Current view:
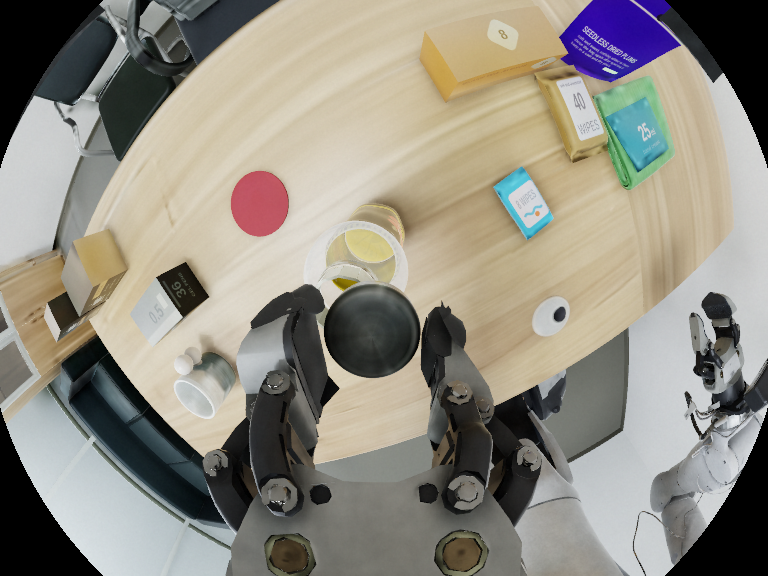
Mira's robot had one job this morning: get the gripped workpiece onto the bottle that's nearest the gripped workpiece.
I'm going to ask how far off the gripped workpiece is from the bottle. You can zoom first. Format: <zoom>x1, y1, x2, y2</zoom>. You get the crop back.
<zoom>290, 220, 510, 440</zoom>
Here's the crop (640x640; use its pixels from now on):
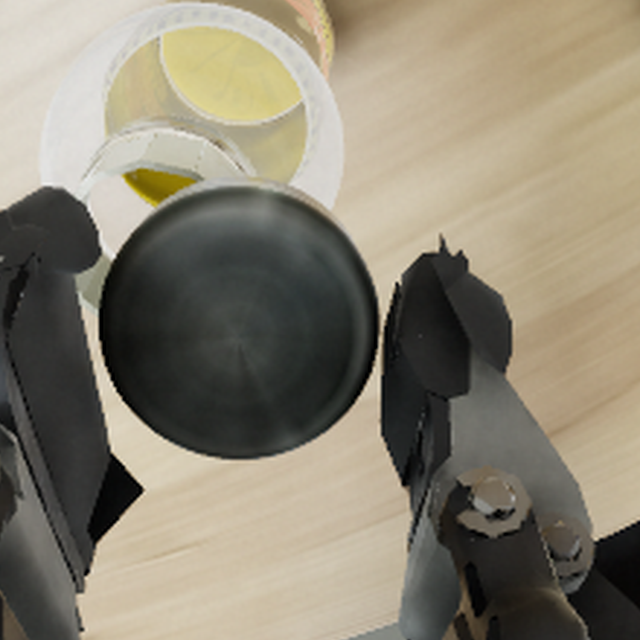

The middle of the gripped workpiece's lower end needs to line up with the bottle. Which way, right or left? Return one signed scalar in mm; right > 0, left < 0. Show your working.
Leading end at (241, 302), bottle at (152, 255)
Gap along the axis ≈ 11.2 mm
Pushed straight on, it lands at (246, 271)
Its miss has a component of 94.9 px right
Scale that way ≈ 5.72 px/mm
Offset = 94.9 / 5.72 = 16.6 mm
Answer: -16.6

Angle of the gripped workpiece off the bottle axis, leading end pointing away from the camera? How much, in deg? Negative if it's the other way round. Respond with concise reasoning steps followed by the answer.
Leading end at (241, 302)
10 mm back along its center line: (239, 318)
If it were straight, that would be at (236, 334)
The difference has a component of 15.1 px toward the camera
At about 5.66 px/mm, that's 15.1 / 5.66 = 2.7 mm
Its tail end leans asin(2.7 / 10) = 16° that way, so its leading end points away from the camera
Answer: 16

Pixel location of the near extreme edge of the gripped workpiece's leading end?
(278, 180)

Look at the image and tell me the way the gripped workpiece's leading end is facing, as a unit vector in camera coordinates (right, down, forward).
[-0.01, -0.12, 0.99]

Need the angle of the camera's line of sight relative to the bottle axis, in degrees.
28°
